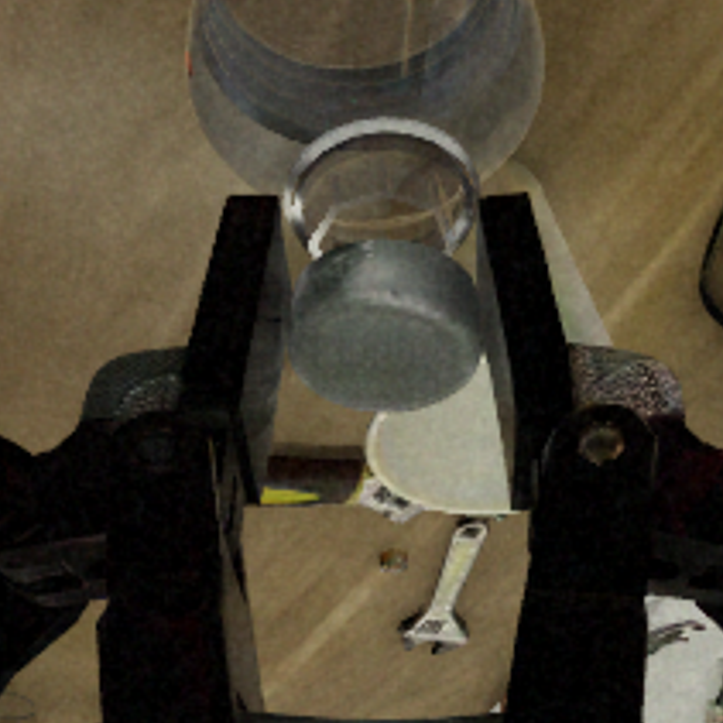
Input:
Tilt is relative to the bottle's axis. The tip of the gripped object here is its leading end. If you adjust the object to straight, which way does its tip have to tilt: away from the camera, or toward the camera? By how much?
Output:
Away from the camera, 3 degrees

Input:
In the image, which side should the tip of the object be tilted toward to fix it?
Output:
Left

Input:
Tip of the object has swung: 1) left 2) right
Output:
2

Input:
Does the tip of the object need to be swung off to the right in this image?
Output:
No.

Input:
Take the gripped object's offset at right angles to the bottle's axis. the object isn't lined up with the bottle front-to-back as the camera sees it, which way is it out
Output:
back, away from the camera
